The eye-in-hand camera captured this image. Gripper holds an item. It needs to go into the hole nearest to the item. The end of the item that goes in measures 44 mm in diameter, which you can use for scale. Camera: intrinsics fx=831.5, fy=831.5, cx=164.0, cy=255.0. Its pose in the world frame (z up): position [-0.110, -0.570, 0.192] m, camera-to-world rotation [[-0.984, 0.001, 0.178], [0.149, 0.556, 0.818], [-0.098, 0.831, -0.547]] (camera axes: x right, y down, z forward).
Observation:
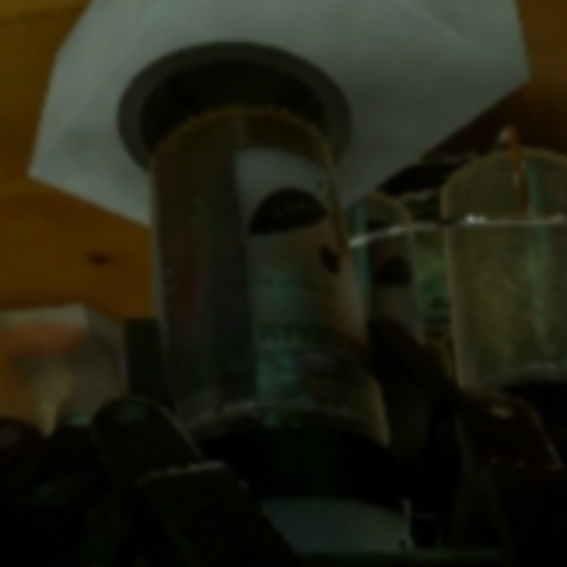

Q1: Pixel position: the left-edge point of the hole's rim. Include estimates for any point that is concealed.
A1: [138, 125]

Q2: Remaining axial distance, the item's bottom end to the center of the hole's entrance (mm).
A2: 11.4 mm

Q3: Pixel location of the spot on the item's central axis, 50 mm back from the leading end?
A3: [259, 345]

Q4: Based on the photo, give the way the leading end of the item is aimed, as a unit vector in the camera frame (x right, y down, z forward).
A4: [-0.03, -0.80, 0.60]

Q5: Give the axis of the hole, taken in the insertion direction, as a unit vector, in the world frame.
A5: [0.00, 0.00, -1.00]

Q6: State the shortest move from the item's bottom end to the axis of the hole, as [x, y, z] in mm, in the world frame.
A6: [2.1, -0.6, 0.0]

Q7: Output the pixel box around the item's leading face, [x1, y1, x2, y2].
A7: [150, 100, 328, 223]

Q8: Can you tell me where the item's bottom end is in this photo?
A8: [238, 167]

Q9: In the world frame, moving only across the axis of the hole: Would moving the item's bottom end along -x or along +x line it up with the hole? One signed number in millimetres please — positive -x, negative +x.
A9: -2.1

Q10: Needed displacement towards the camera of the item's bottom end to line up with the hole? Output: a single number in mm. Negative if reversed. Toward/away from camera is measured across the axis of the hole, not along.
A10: 0.3

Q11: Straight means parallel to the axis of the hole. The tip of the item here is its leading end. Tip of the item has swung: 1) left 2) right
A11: 1

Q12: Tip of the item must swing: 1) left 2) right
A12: 2

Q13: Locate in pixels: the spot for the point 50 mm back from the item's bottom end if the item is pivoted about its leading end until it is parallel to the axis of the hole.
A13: [227, 351]

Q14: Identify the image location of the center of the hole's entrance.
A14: [232, 130]

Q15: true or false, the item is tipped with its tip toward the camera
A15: false

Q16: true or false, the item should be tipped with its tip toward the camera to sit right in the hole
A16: true

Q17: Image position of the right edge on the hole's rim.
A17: [328, 136]
